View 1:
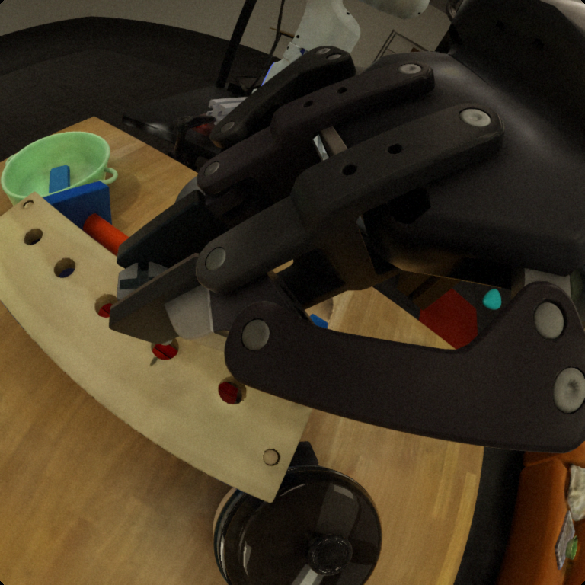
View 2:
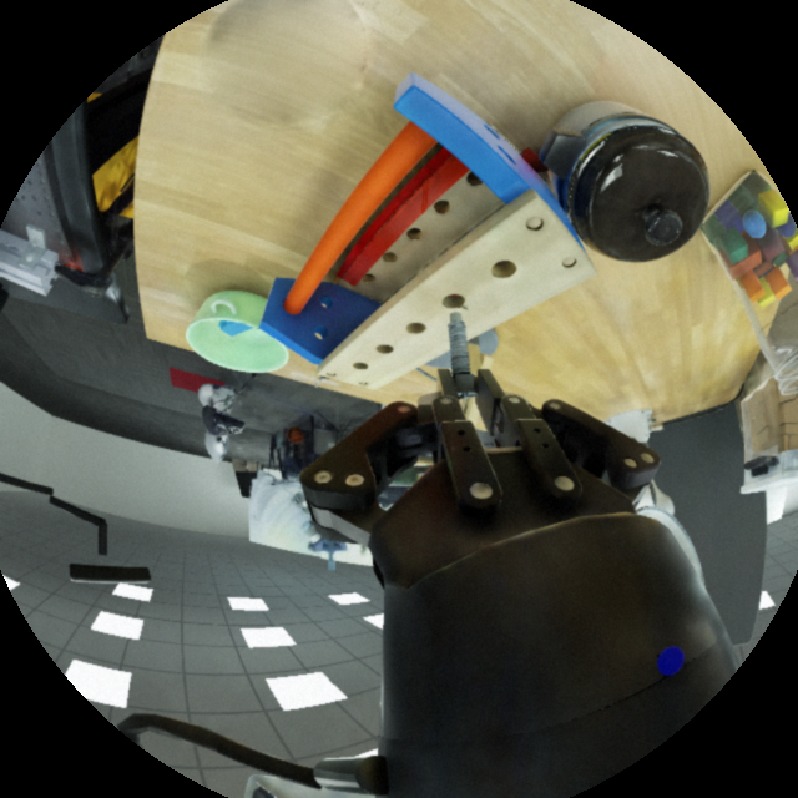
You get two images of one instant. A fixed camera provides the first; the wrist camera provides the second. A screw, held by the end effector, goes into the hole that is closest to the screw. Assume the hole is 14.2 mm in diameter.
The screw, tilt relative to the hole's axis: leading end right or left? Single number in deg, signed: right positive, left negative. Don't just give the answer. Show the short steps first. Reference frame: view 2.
Leading end at [455, 314]
50 mm back along its center line: [463, 393]
If it were straight, that would be at [460, 389]
The difference has a component of 2.2 px right
At about 1.79 px/mm, that's 2.2 / 1.79 = 1.2 mm
Its tail end leans asin(1.2 / 50) = 1° that way, so its leading end points left
Final answer: -1
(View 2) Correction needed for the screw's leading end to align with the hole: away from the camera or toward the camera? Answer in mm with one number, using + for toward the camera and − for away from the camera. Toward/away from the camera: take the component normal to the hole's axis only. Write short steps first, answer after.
View 2: leading end at [455, 314], hole at [453, 301]
View 1: leading end at [165, 338], hole at [164, 346]
Let g be the gap along the axis, d the offset away from view 2's camera, and s the offset to the right in view 2
s ≈ 0.2 mm
In view 2 it looks 7.8 mm out along the axis: 0.78 g + 0.62 d = 7.8
In view 1 it looks 0.5 mm across the axis (right is positive): -0.98 d + 0.18 s = 0.5
Solving: g = 10.4 mm, d = -0.5 mm
Final answer: -0.5
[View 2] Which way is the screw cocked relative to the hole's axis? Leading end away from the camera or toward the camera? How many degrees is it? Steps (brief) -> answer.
If it were straight, the screw would be seen about 54° from end-on
It's seen about 63° from end-on
Its tail end leans 63 - 54 = 9° away from the camera, so its leading end points toward the camera
Final answer: Toward, 9°
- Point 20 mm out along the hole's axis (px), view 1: [164, 329]
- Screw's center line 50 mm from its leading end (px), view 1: [143, 284]
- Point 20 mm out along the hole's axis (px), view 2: [456, 327]
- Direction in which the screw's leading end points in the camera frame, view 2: [-0.03, -0.98, 0.20]
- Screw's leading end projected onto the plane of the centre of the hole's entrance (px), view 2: [454, 301]
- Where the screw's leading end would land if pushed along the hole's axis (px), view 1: [165, 346]
